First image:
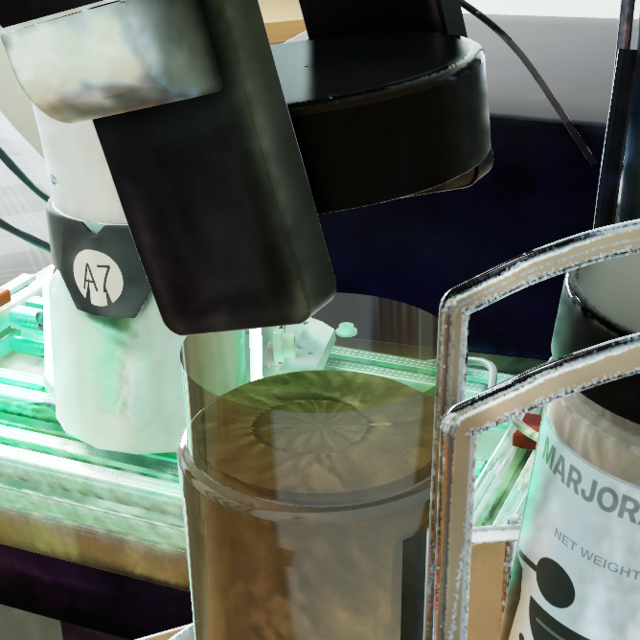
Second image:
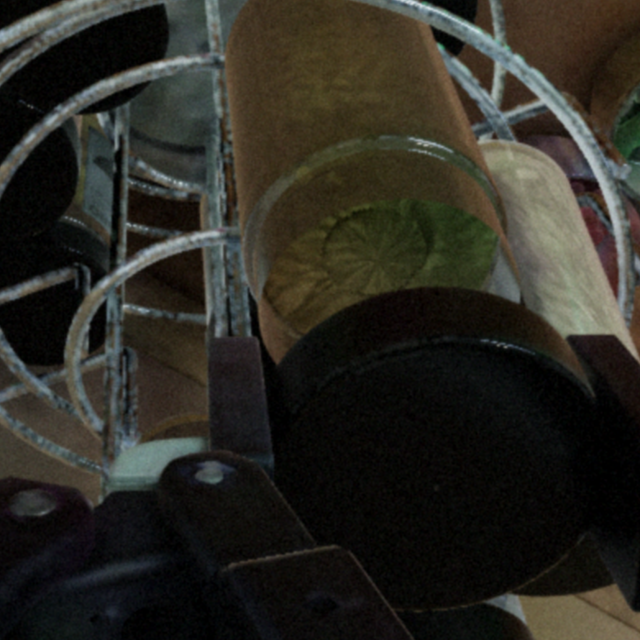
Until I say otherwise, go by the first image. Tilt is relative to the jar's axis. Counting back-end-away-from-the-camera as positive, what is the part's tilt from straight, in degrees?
2 degrees
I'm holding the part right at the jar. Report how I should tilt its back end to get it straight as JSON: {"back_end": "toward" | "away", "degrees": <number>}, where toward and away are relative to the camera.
{"back_end": "toward", "degrees": 2}
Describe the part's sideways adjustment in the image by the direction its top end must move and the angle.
Right, 6°
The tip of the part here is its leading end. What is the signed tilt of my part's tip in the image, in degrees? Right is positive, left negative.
6°
